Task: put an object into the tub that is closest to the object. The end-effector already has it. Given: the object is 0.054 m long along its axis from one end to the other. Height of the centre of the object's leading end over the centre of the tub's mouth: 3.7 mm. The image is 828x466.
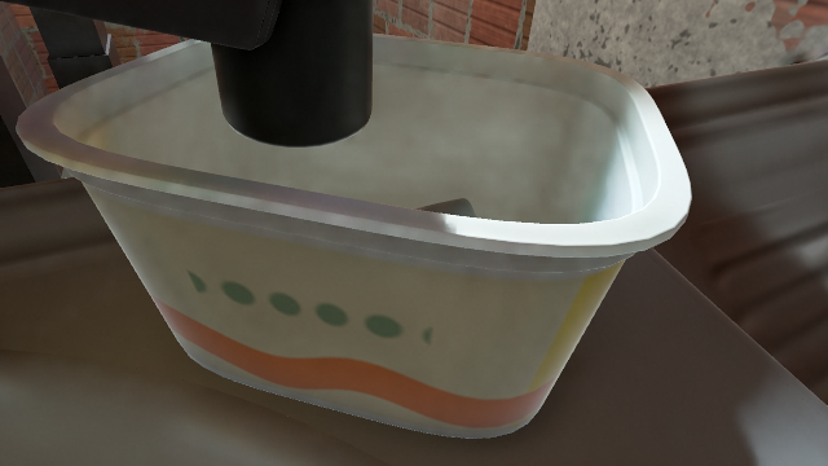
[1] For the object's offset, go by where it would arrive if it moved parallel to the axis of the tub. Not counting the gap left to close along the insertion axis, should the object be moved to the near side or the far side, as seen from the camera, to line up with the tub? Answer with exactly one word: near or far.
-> far
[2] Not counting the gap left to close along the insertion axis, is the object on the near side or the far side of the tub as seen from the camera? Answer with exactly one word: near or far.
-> near
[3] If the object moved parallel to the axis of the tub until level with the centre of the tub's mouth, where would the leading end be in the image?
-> (302, 132)
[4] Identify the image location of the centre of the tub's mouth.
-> (375, 90)
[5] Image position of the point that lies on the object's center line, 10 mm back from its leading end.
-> (295, 50)
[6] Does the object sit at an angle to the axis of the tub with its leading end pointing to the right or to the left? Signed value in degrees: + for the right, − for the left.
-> -2
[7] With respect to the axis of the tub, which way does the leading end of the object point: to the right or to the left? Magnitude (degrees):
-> Left, 2°
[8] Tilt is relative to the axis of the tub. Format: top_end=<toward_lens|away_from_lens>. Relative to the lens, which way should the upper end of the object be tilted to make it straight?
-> top_end=away_from_lens
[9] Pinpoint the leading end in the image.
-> (299, 111)
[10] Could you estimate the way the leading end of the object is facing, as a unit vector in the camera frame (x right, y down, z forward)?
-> [-0.10, 0.74, 0.67]
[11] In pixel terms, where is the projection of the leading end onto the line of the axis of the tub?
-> (374, 72)
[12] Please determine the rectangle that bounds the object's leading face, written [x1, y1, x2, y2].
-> [223, 81, 371, 150]
